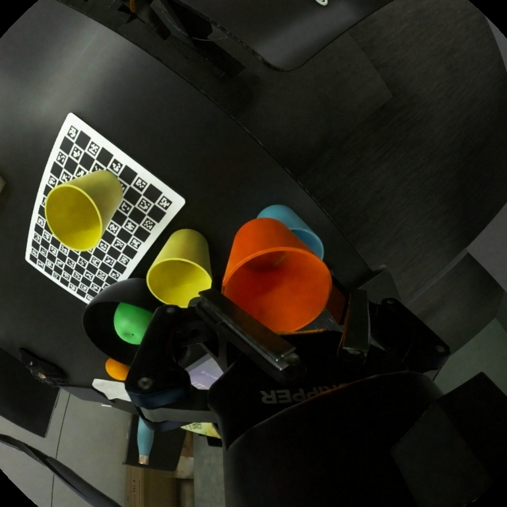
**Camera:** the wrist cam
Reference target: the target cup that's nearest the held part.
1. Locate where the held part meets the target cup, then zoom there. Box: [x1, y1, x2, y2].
[190, 120, 430, 360]
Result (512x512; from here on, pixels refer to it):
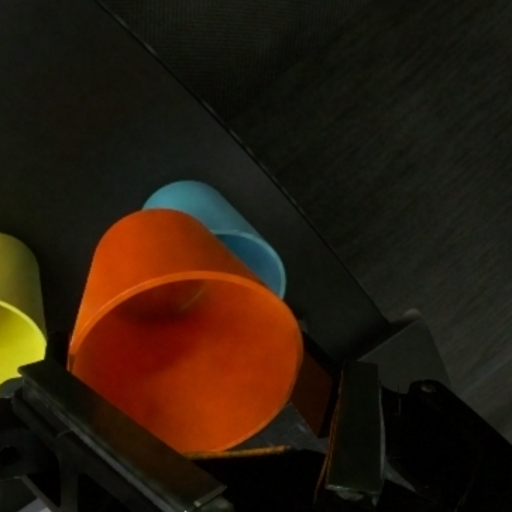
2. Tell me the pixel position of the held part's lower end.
(156, 266)
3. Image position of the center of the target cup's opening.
(212, 297)
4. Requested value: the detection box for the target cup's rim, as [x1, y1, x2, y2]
[140, 235, 280, 350]
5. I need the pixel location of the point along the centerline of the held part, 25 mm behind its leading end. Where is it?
(164, 294)
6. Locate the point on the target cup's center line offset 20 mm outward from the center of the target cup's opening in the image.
(222, 323)
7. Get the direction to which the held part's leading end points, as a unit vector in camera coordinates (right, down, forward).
[-0.09, -0.48, 0.87]
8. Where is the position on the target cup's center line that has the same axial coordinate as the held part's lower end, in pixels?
(215, 304)
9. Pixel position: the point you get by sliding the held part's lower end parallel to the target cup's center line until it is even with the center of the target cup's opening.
(154, 260)
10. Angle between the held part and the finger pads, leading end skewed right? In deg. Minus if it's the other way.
0.3
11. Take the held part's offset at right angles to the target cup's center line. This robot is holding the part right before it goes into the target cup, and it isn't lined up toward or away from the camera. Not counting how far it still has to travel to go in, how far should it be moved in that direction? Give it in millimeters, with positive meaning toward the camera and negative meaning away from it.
-31.7 mm
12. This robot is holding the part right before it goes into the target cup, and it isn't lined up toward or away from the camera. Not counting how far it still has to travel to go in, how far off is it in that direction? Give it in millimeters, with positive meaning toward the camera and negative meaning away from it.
+31.7 mm
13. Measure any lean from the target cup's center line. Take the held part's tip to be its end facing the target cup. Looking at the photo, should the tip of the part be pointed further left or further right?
It should be pointed further right.
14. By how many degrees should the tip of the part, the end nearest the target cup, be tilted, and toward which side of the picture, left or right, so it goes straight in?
1.6° to the right
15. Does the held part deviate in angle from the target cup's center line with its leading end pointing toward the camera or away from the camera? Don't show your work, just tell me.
Away
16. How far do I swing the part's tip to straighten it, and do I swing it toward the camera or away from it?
6.7°, toward the camera
